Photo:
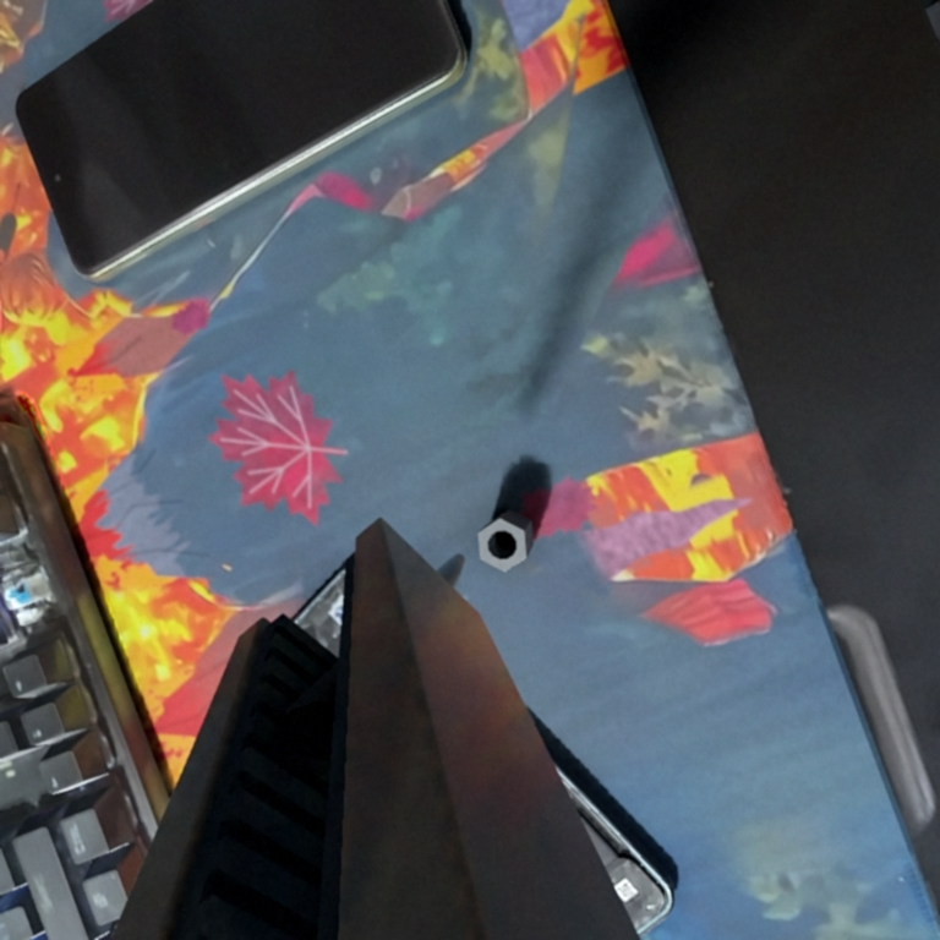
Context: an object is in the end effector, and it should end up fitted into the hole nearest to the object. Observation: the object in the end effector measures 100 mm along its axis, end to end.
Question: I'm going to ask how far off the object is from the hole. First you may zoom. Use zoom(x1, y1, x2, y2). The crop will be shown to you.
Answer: zoom(410, 500, 540, 630)
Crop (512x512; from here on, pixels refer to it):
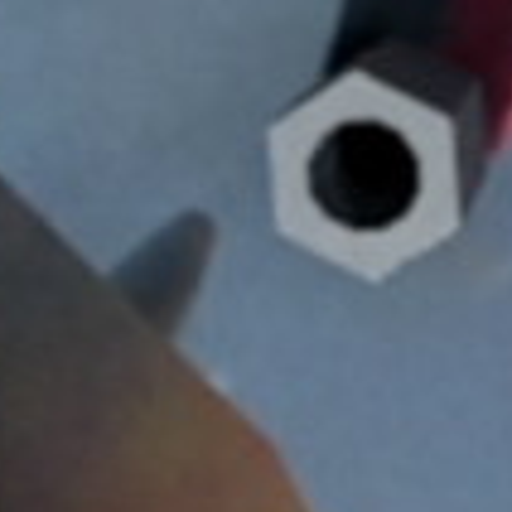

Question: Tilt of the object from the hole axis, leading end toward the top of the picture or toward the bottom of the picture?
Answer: down

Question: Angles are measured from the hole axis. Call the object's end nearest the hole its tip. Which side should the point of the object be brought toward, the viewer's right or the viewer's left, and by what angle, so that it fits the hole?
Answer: The viewer's right, 6.6°
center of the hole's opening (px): (363, 175)
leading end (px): (192, 234)
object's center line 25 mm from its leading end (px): (143, 302)
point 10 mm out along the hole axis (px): (343, 200)
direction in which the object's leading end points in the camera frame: [0.09, 0.01, 1.00]
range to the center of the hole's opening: 17.4 cm

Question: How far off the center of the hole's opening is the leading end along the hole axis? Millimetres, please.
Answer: Hard to tell from nearly end-on: probably 18 to 36 mm. A look from the side would help.
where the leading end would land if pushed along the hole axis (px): (259, 171)
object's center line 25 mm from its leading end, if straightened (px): (94, 327)
